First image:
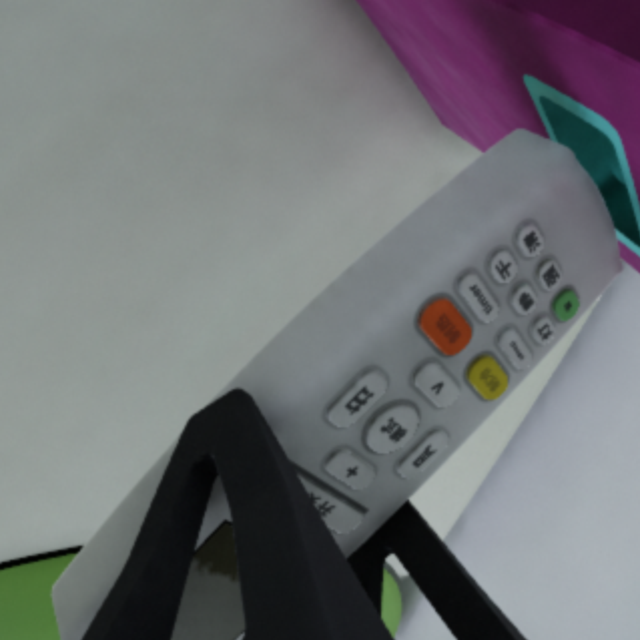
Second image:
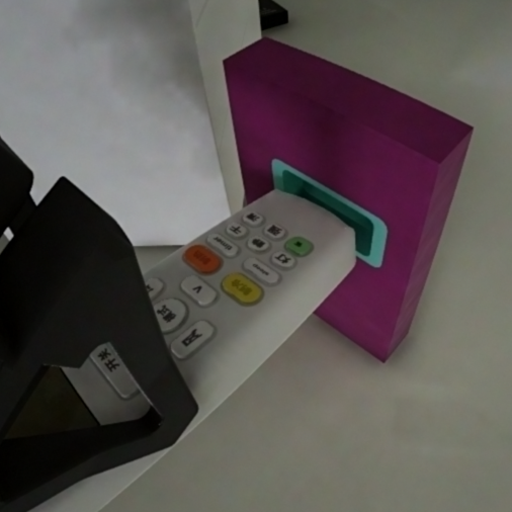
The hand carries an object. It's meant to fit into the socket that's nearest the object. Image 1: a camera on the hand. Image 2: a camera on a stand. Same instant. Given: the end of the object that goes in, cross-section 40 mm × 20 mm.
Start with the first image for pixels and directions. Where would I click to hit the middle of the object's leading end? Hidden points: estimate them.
(581, 193)
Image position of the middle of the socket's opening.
(595, 175)
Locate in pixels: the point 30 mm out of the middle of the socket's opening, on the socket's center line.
(498, 264)
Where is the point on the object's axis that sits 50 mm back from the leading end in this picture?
(420, 349)
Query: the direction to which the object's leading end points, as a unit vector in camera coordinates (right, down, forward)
[0.71, -0.70, -0.10]
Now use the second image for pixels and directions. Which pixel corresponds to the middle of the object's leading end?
(319, 222)
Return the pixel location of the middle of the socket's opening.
(325, 212)
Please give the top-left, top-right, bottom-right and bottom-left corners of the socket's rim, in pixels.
(281, 166), (374, 221), (369, 259), (285, 206)
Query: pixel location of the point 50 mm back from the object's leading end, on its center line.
(214, 305)
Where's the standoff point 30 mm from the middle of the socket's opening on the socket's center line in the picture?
(271, 264)
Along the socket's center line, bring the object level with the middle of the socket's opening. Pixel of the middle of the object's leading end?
(328, 214)
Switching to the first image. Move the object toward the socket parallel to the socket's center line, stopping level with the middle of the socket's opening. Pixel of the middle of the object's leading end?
(597, 179)
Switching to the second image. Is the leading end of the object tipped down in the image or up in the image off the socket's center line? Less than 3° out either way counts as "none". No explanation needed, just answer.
Down
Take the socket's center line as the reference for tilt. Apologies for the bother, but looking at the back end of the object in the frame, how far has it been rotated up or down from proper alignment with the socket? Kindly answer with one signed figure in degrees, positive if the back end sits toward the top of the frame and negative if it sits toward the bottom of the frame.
+5°
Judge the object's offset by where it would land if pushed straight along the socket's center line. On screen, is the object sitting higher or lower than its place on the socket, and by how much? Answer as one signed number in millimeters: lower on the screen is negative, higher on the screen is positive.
-1 mm
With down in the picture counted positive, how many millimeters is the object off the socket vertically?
1 mm
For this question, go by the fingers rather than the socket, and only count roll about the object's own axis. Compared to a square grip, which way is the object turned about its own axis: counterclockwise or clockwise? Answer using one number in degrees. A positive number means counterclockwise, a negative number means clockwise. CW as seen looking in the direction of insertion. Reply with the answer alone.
-1
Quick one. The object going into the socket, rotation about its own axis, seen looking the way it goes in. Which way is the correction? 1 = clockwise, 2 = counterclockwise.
1
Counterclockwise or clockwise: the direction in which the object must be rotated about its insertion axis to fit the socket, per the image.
clockwise
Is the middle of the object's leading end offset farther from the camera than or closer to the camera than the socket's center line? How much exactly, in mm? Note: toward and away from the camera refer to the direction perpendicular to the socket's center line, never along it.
Closer, 1 mm
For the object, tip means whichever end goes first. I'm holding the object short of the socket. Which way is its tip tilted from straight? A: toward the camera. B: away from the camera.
B
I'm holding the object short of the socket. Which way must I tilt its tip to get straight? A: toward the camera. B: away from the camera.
A
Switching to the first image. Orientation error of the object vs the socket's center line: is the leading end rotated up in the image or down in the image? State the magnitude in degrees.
Up, 1°
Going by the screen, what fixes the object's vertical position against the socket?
Bring it higher
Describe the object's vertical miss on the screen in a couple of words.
Too far down
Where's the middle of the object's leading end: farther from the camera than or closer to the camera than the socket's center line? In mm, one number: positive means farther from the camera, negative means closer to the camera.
1
